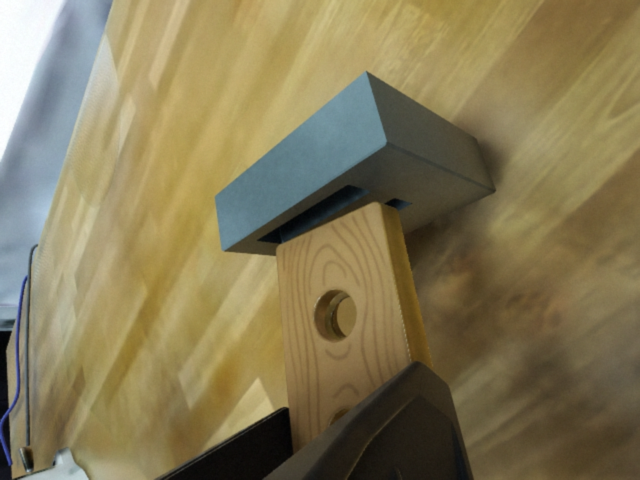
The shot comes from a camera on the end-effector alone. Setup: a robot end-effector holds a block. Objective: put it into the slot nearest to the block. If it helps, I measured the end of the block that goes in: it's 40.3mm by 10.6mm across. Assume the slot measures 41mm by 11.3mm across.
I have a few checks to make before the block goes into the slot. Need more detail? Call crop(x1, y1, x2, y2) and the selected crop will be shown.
crop(150, 90, 480, 420)
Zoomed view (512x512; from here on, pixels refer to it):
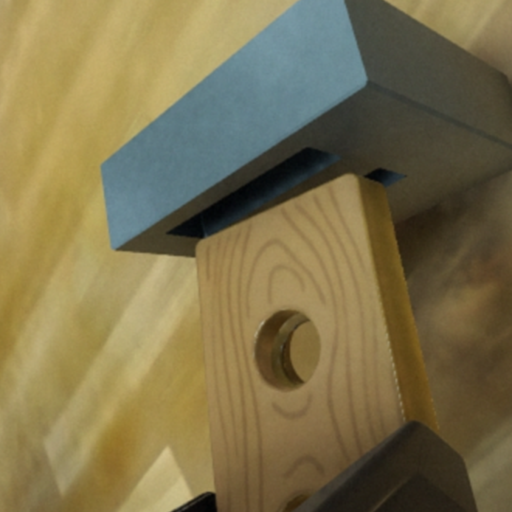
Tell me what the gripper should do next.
Tilt the block's tail end 4° right and 3° away from the camera, pivoting on its leading end. Twist it 4° counterclockwise, as seen from its tail end. Move the block 6 mm left. Then guide it straight in.
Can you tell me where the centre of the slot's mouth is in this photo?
(248, 198)
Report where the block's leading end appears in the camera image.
(281, 210)
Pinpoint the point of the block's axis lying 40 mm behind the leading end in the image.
(313, 422)
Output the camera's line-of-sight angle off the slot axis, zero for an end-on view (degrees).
68°
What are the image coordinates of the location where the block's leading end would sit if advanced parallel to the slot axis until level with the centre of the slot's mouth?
(277, 191)
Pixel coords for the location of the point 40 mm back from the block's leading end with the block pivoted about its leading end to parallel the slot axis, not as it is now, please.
(328, 420)
